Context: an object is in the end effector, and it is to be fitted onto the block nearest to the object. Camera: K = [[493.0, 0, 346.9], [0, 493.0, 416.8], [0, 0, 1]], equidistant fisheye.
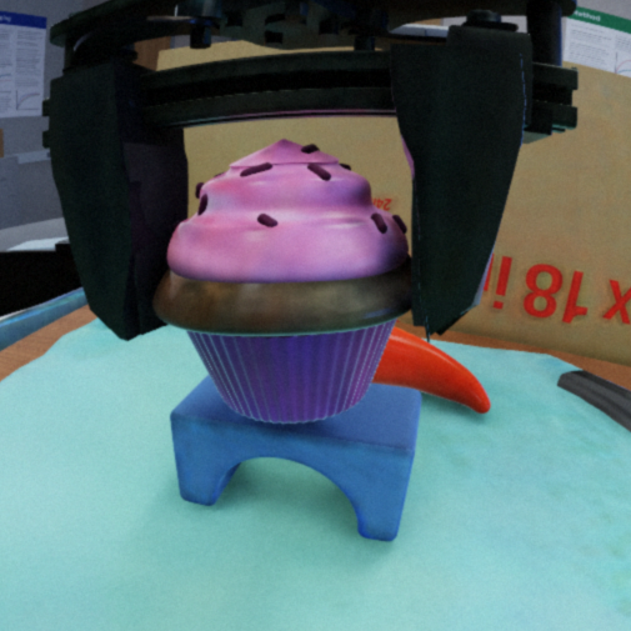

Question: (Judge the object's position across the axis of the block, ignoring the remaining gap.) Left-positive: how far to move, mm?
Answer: -1.8 mm

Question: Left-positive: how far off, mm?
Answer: 1.8 mm

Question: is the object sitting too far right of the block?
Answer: no

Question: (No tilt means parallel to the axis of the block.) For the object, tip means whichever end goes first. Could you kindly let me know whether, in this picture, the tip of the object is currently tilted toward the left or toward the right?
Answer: The tip is tilted toward the right.

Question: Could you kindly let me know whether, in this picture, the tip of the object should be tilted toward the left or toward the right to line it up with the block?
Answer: The tip should be tilted toward the left.

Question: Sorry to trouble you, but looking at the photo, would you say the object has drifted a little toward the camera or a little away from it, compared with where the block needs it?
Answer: toward
